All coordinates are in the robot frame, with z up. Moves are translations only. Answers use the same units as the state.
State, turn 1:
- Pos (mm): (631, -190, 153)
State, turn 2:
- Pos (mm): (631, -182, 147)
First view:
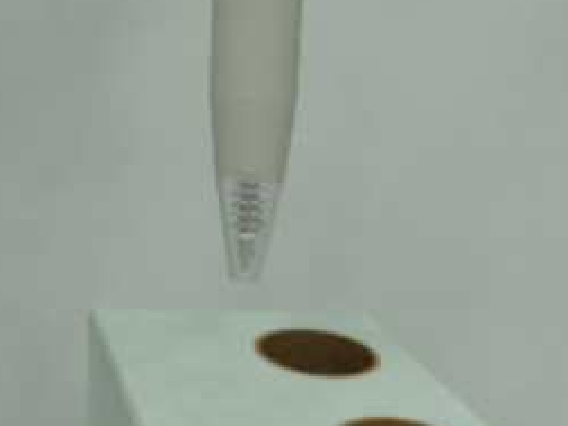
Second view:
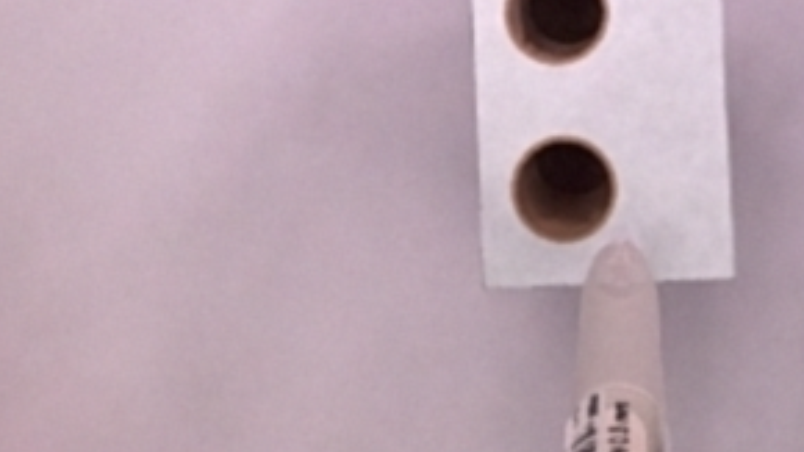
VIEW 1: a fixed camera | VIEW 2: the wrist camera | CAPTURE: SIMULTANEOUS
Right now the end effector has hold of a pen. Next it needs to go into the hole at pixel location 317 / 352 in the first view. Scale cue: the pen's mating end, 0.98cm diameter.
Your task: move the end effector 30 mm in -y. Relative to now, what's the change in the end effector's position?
(0, -30, 0)
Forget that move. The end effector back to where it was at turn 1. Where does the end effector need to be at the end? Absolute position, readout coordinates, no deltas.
(631, -190, 153)
